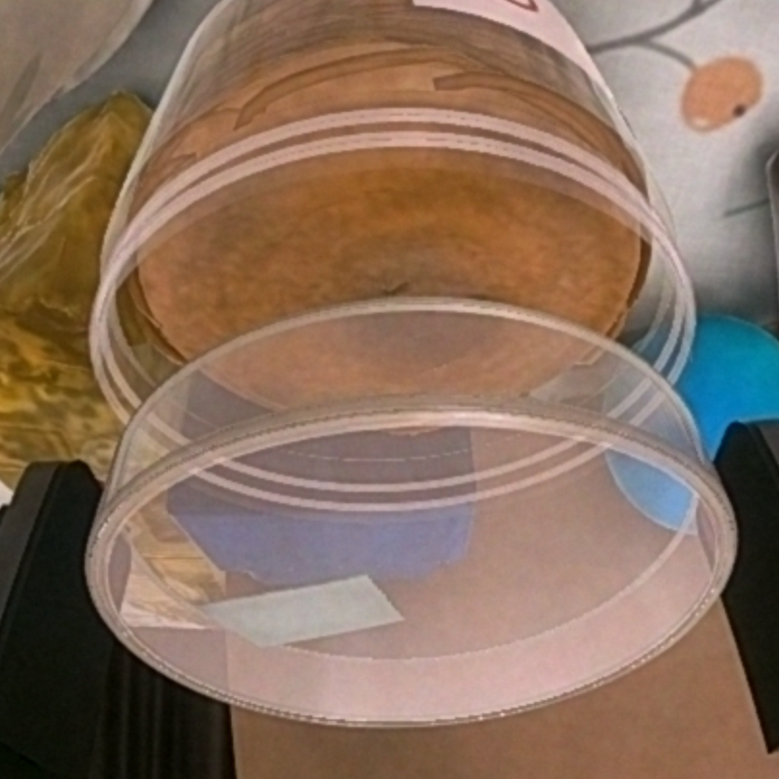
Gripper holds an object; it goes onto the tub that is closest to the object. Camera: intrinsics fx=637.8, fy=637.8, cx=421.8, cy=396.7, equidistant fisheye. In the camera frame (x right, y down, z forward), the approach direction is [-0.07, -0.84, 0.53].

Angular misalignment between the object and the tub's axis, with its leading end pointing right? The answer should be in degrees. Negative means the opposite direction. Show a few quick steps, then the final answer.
Leading end at (410, 543)
10 mm back along its center line: (414, 606)
If it were straight, that would be at (415, 612)
The difference has a component of 1.0 px left
At about 7.53 px/mm, that's 1.0 / 7.53 = 0.1 mm
Its rear end leans asin(0.1 / 10) = 1° that way, so its leading end points right
So: 1

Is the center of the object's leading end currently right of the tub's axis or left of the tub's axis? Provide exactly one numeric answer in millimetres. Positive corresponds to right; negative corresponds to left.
0.6

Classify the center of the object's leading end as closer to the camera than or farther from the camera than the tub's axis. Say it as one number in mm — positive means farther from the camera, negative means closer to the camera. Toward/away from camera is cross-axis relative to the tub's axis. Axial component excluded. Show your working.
Leading end at (410, 543), tub at (396, 395)
Gap along the axis ≈ 15.9 mm
Pushed straight on, it lands at (403, 444)
Its miss has a component of 49.4 px farther from the camera
Scale that way ≈ 3.55 px/mm
Offset = 49.4 / 3.55 = 13.9 mm
So: 13.9

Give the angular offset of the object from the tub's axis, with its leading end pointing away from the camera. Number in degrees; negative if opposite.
14
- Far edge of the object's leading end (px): (417, 658)
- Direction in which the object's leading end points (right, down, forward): [-0.06, -0.69, 0.72]
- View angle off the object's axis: 57°
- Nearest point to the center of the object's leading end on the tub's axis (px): (403, 506)
